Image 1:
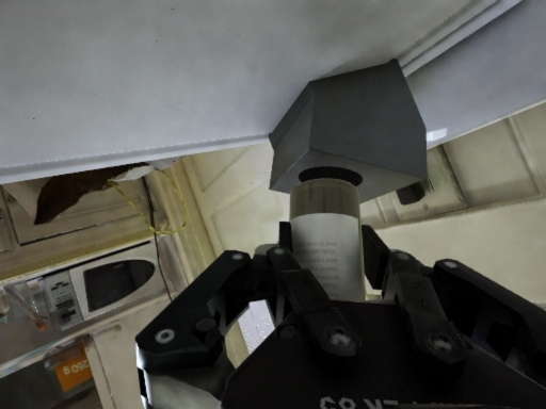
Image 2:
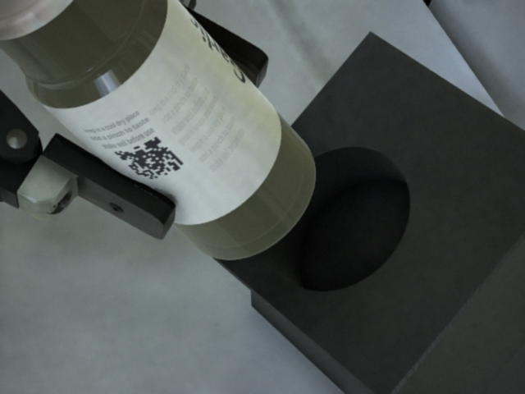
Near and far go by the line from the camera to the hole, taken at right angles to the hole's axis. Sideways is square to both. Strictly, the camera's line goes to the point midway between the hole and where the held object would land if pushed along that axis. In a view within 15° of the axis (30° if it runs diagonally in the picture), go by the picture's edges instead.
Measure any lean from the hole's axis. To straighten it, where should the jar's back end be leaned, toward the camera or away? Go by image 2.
It should be leaned toward the camera.
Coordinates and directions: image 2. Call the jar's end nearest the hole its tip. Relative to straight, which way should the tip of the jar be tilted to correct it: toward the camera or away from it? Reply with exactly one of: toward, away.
away
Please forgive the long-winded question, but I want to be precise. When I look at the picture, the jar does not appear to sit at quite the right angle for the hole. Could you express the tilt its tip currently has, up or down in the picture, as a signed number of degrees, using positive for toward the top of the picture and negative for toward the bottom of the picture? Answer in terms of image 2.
-2°
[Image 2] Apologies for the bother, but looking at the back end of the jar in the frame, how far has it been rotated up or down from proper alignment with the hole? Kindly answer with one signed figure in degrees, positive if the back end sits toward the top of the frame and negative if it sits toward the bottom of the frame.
+2°
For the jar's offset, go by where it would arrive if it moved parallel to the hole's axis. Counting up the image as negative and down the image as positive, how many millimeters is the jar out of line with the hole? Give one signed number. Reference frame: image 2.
+12.2 mm
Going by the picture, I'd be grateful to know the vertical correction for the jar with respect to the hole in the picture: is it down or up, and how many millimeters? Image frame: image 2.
Up, 12.2 mm
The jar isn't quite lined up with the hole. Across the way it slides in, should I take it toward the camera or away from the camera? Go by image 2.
toward
